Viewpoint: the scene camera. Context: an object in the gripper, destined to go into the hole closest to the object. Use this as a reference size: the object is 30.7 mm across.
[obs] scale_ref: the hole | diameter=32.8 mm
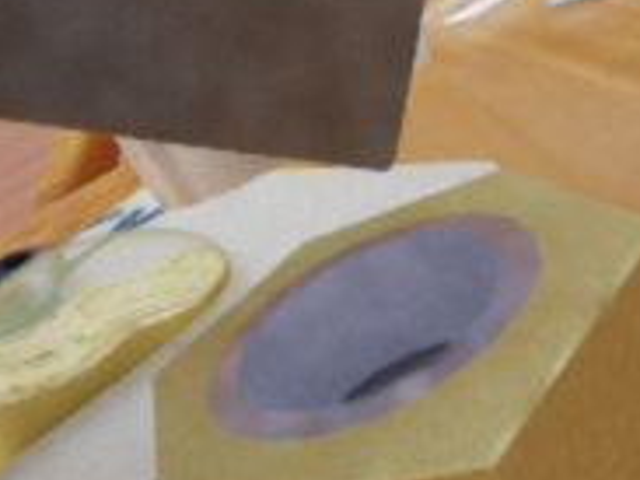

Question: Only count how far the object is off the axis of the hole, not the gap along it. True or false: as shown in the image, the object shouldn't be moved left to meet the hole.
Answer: False
